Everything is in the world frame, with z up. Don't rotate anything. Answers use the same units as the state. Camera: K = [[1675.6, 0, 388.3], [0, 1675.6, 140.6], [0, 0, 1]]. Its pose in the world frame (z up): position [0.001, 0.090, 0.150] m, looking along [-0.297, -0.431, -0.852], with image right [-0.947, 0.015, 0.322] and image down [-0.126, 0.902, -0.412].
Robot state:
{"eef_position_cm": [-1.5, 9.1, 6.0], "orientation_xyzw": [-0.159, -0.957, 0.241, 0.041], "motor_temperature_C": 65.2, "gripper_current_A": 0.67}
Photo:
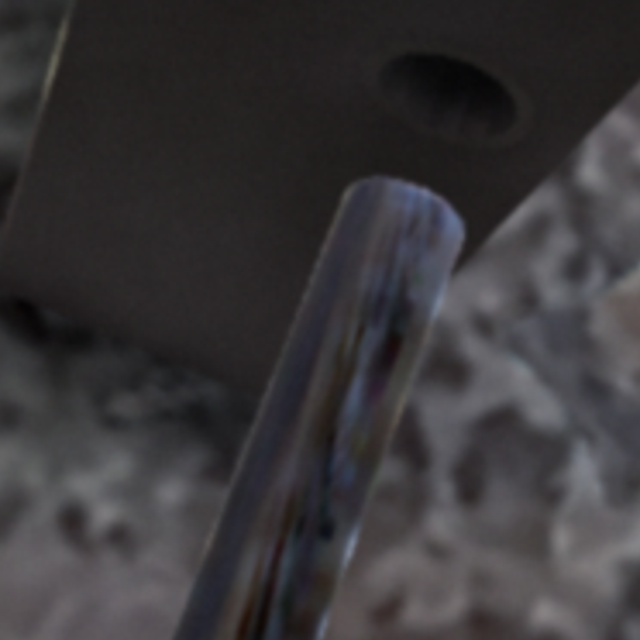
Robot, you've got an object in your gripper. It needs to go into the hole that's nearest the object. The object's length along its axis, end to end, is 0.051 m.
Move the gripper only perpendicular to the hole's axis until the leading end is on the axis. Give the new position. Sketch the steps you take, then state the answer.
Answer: Now at [-1.5, 9.1, 6.0]
Move by [0.0, 0.0, 0.2]
x: -1.5 + 0.0 = -1.5
y: 9.1 + 0.0 = 9.1
z: 6.0 + 0.2 = 6.2
Answer: [-1.5, 9.1, 6.2]
